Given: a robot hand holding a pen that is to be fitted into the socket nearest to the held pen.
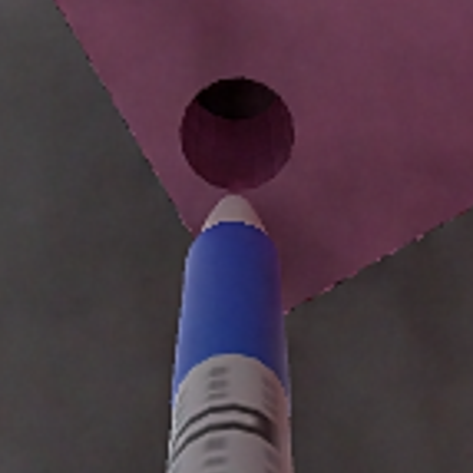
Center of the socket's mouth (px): (237, 134)
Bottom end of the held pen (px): (233, 212)
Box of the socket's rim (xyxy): [179, 77, 294, 191]
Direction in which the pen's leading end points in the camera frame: [0.00, -0.06, 1.00]
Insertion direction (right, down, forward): [-0.01, -0.06, 1.00]
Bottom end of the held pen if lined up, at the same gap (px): (237, 140)
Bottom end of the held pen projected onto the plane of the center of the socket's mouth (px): (233, 205)
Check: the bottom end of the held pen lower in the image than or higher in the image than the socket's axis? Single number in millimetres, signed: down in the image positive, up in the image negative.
+8.7
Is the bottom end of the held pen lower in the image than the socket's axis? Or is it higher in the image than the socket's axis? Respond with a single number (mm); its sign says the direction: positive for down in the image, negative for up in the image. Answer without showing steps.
+8.7
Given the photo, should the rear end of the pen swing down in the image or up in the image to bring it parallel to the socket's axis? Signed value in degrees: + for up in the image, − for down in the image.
0
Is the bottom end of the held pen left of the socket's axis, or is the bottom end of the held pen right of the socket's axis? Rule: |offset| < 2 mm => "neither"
neither
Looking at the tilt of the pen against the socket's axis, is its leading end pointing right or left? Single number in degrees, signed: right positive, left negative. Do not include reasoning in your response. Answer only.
0
